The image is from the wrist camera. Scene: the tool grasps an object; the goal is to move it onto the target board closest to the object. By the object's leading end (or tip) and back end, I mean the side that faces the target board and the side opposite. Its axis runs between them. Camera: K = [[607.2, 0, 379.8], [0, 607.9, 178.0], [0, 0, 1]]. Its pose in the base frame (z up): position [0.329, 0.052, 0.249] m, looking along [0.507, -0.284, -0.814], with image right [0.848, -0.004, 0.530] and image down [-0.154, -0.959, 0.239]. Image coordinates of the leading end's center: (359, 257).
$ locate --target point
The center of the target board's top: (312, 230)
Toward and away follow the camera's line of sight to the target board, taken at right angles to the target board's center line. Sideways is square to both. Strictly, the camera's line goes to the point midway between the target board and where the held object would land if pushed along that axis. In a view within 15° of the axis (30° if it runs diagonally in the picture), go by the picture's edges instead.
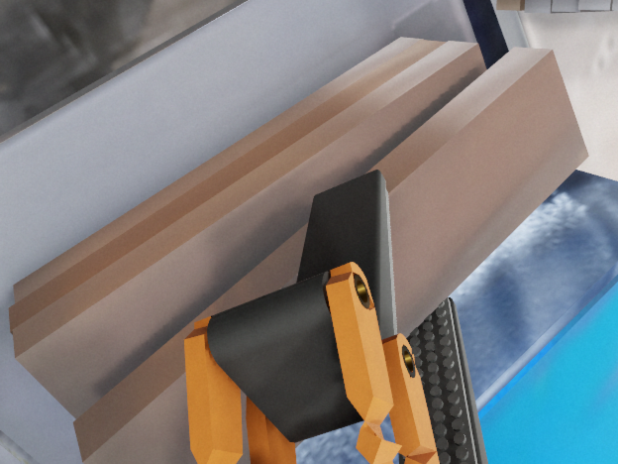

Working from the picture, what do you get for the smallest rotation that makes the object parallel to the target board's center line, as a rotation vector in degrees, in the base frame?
[1, -1, 0]
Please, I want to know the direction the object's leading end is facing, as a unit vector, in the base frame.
[-0.01, -0.02, -1.00]
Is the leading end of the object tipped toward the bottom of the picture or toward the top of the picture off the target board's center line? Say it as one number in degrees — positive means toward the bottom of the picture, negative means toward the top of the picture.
+1
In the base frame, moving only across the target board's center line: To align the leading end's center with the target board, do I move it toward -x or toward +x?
-x
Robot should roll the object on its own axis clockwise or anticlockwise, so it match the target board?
clockwise
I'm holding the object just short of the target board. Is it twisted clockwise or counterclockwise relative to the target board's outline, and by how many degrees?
Counterclockwise, 4 degrees.
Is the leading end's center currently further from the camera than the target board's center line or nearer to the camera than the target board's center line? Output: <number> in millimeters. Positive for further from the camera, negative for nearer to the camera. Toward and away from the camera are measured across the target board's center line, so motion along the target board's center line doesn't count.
+10.4
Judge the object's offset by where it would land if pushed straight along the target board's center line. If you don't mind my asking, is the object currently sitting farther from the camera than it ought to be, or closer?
farther
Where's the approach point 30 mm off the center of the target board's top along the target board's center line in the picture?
(357, 262)
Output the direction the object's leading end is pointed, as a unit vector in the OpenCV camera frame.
[-0.54, -0.22, 0.81]
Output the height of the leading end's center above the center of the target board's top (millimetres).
16.3 mm
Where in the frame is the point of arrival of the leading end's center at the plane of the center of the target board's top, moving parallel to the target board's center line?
(335, 241)
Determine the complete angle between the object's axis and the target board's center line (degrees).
1°
